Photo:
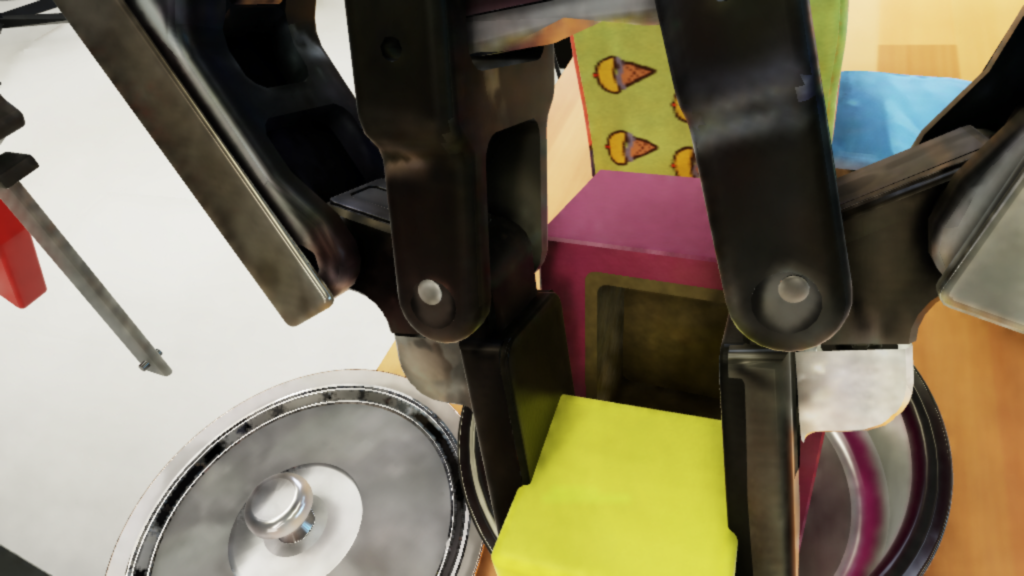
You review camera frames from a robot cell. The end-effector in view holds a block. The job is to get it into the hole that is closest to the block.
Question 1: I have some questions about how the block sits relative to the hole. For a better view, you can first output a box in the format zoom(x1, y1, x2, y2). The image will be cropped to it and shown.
zoom(480, 86, 970, 576)
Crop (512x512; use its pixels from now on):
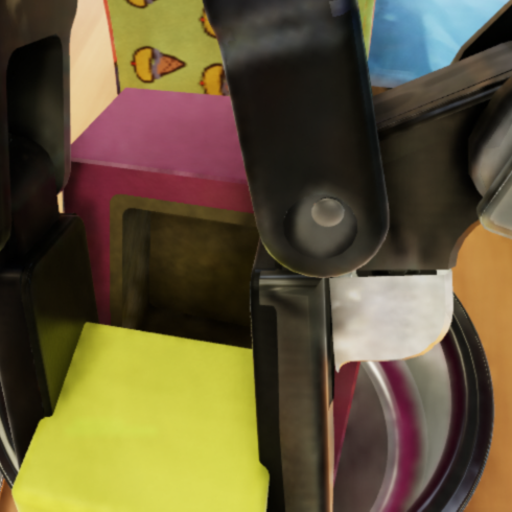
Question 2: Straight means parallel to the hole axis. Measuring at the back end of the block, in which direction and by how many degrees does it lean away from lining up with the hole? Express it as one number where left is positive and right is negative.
-5°
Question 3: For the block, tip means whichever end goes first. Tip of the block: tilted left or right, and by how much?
Left by 5°
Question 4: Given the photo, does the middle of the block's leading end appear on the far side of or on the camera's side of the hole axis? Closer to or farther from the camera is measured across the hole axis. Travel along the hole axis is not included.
Far side
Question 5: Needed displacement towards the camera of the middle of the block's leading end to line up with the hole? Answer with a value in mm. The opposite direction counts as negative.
+7.7
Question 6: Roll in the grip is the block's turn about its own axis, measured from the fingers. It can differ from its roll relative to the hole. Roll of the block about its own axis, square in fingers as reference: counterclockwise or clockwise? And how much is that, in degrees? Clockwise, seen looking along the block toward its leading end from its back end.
Clockwise, 6°
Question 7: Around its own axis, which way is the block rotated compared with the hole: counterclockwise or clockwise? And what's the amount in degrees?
Counterclockwise, 2°
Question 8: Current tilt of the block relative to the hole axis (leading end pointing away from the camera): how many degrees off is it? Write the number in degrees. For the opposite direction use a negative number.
-10
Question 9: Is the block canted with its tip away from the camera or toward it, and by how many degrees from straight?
Tip toward the camera, 10°
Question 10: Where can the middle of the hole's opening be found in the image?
(215, 306)
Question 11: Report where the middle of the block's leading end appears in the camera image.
(180, 395)
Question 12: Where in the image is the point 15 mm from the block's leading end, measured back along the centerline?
(158, 482)
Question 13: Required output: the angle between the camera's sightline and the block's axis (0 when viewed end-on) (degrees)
55°
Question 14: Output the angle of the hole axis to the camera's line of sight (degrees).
37°
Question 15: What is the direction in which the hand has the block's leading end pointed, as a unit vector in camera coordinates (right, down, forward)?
[0.35, -0.63, 0.70]
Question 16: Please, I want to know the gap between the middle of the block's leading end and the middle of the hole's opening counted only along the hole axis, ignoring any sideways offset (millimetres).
14.2 mm
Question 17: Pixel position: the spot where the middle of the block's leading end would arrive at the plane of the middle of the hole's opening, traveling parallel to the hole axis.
(201, 339)
